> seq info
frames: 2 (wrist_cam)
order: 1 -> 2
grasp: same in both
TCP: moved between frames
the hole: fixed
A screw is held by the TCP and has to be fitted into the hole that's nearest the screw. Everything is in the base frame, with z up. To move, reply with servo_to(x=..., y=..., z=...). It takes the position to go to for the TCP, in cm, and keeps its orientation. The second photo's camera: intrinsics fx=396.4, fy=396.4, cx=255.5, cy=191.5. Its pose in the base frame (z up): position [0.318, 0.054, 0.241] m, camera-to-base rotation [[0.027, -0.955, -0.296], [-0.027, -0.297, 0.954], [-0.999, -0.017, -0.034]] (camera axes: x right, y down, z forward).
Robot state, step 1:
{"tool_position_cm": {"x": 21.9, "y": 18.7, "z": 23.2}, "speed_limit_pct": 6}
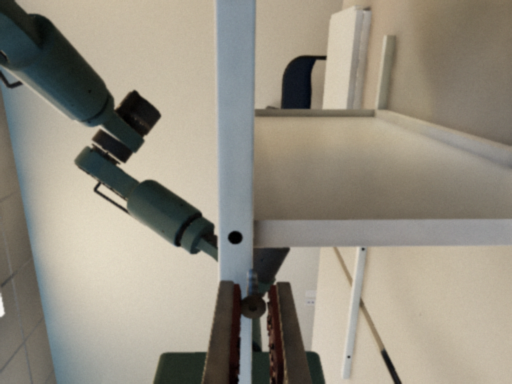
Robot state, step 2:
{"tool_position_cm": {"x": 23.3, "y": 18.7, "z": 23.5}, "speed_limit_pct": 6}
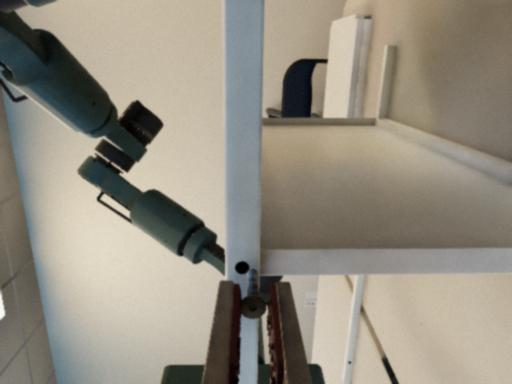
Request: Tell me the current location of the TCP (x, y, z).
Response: {"x": 23.3, "y": 18.7, "z": 23.5}
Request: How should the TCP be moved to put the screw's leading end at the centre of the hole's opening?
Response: servo_to(x=23.4, y=18.9, z=23.9)
